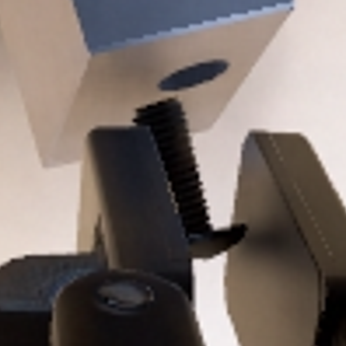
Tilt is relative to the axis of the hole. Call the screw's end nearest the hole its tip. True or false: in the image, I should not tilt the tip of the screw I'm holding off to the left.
False
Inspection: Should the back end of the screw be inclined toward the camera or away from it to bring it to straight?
The back end should be inclined 12° toward the camera.
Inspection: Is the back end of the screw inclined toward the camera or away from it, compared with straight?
The back end is inclined 12° away from the camera.
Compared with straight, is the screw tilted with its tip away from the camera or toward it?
It's tilted with its tip toward the camera.
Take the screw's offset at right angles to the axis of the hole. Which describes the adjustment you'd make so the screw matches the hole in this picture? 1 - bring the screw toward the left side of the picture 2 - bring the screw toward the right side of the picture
2
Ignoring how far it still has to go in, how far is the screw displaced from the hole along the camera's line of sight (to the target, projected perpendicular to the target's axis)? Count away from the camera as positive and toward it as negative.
-5 mm
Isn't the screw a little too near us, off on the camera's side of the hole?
Yes
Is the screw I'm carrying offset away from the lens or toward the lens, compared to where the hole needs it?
It's offset toward the lens.
